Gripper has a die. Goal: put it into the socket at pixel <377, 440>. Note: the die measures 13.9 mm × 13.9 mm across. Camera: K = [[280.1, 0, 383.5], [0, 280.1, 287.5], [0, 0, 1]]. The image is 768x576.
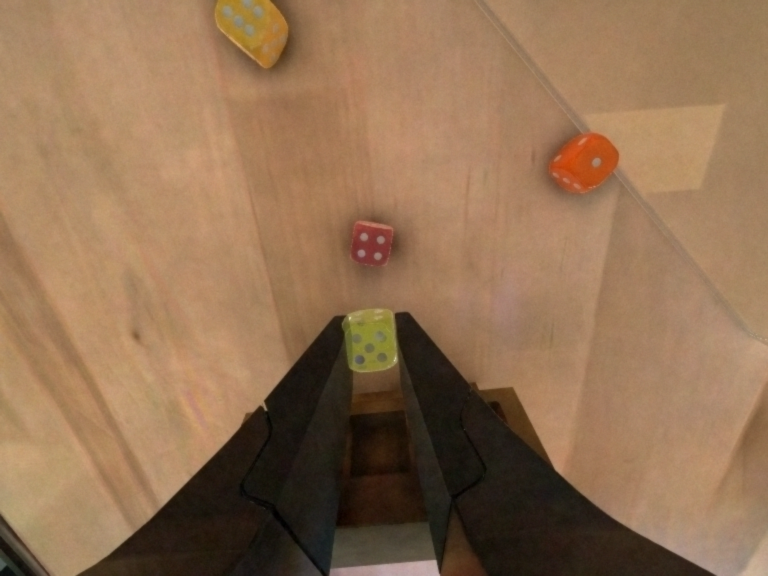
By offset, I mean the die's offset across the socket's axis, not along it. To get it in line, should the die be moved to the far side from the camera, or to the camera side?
To the camera side, 12.3 mm.
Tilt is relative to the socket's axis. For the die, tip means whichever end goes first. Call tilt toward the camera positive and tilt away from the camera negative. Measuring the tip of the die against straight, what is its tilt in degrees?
+21.6°
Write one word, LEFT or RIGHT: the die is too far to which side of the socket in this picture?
RIGHT
